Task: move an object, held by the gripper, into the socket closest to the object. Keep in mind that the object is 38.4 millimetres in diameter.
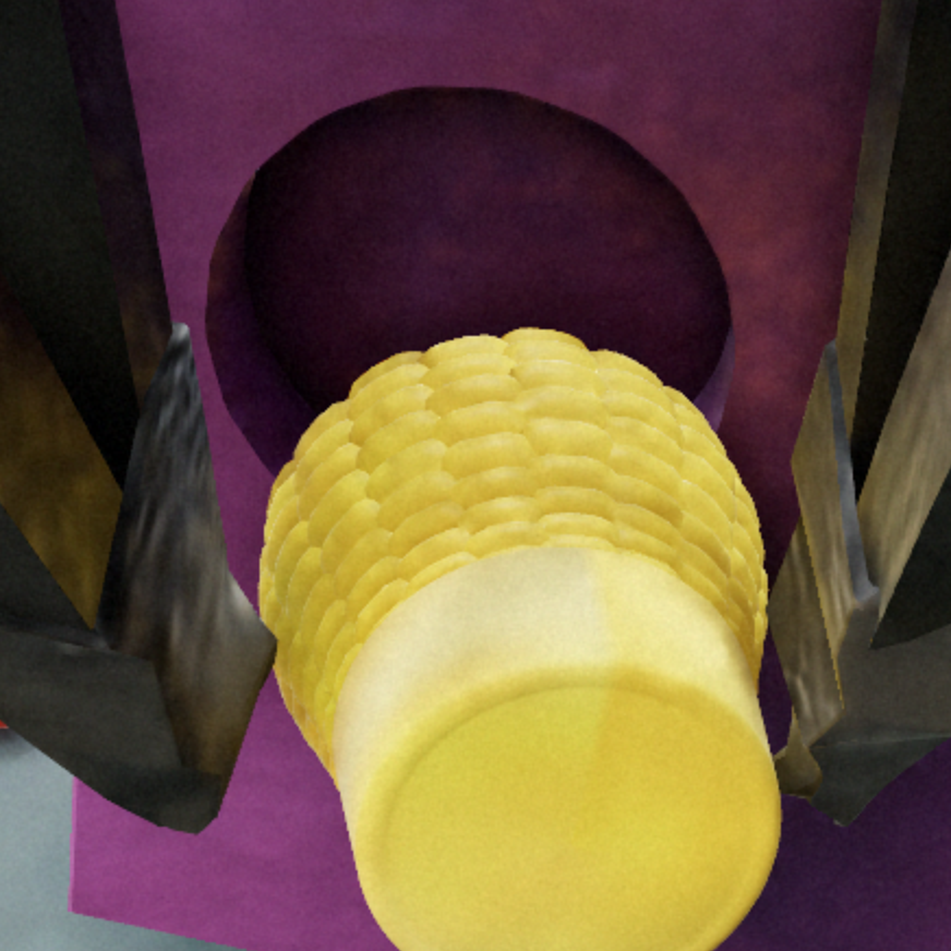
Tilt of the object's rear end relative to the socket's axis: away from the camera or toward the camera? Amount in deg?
toward, 9°
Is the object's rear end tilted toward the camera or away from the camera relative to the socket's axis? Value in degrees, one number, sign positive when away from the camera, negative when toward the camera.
-9
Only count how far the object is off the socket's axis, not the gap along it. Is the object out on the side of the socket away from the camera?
Yes
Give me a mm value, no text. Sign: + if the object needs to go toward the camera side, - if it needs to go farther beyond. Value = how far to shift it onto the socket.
13.5
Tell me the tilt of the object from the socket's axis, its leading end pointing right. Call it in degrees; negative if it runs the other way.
-11
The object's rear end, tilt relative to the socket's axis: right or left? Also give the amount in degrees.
right, 11°
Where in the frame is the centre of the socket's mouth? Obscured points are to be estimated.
(466, 347)
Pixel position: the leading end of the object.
(503, 552)
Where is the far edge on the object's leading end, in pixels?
(456, 752)
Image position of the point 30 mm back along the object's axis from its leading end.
(551, 762)
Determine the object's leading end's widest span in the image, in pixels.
473 px
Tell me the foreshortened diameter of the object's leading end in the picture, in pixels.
423 px
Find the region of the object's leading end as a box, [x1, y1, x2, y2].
[265, 324, 735, 750]
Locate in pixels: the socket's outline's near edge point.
(526, 93)
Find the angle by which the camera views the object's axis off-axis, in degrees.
28°
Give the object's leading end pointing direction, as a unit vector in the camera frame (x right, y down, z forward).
[-0.09, -0.48, 0.87]
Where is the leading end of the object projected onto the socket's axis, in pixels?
(455, 385)
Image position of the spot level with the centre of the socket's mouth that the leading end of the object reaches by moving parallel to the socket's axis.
(512, 511)
